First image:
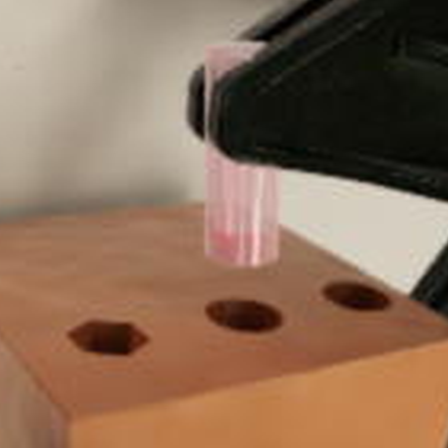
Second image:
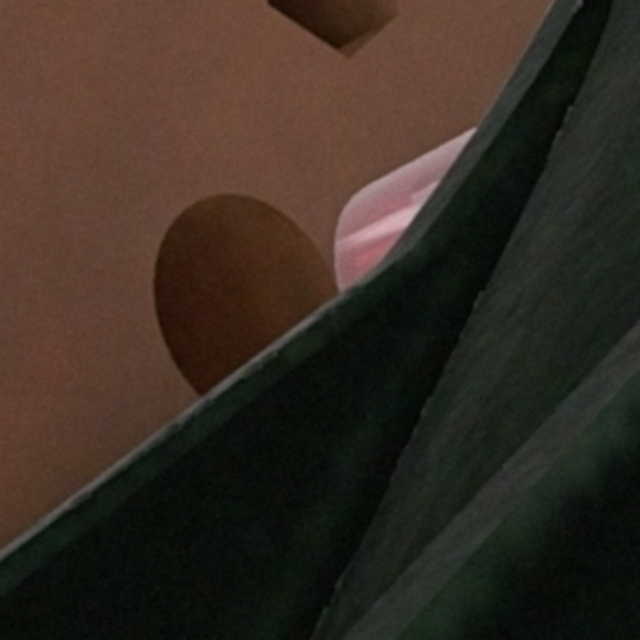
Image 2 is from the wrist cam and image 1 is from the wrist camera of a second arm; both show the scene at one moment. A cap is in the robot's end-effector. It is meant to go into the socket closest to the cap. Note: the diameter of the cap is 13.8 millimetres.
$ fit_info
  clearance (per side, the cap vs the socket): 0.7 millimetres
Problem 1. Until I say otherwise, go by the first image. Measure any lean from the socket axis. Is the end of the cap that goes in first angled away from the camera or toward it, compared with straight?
away

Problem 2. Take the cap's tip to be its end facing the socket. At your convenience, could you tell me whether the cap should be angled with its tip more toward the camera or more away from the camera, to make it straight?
Toward

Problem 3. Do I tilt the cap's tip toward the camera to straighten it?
Yes.

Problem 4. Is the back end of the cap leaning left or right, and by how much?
Left, 4.5°

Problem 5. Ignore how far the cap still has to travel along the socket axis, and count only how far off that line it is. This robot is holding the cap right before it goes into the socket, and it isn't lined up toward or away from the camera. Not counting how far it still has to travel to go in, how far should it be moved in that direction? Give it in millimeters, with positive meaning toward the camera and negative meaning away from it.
+3.3 mm

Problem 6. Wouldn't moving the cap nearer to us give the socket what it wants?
Yes

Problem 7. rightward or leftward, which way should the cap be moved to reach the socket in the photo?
rightward

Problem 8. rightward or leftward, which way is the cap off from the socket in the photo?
leftward
